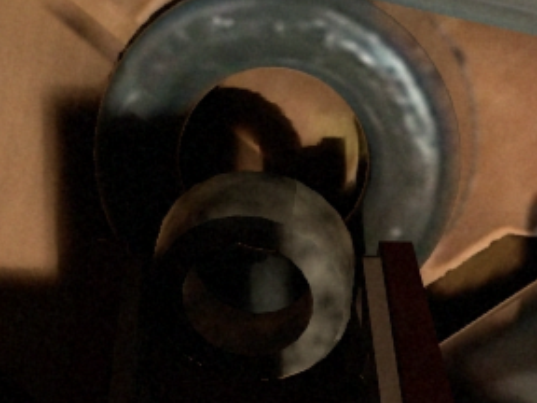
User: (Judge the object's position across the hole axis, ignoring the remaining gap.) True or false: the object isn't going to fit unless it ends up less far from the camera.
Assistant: True
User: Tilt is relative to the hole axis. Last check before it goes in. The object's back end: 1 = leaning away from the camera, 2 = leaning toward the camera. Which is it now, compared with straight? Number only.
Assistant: 1
